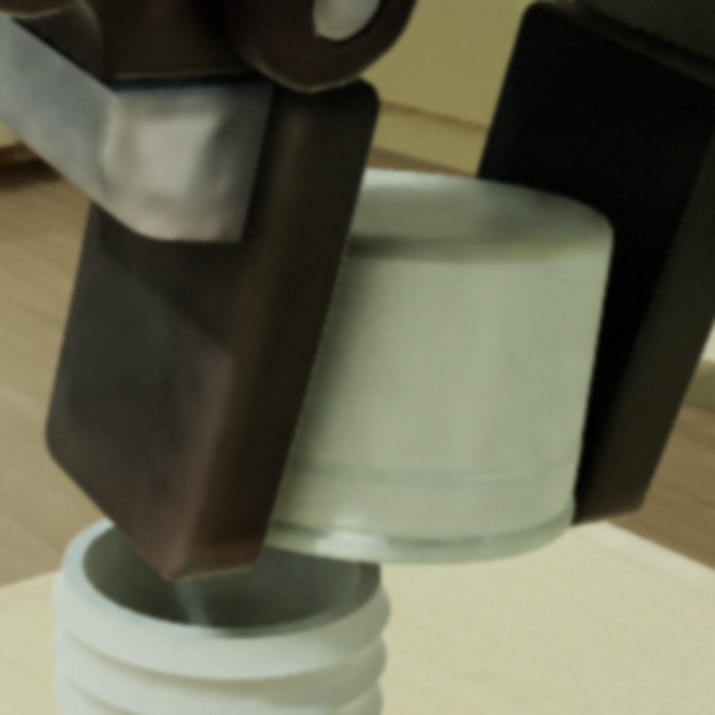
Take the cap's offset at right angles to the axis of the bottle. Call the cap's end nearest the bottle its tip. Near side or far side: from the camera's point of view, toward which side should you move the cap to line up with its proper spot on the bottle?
Near side
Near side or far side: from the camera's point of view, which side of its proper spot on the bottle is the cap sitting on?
Far side
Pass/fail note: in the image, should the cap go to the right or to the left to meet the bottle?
To the left
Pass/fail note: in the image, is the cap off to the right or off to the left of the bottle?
Off to the right
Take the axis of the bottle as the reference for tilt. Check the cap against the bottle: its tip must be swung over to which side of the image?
Right
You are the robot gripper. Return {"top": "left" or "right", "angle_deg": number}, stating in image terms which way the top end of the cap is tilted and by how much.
{"top": "right", "angle_deg": 4}
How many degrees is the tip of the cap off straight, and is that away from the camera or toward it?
5°, toward the camera
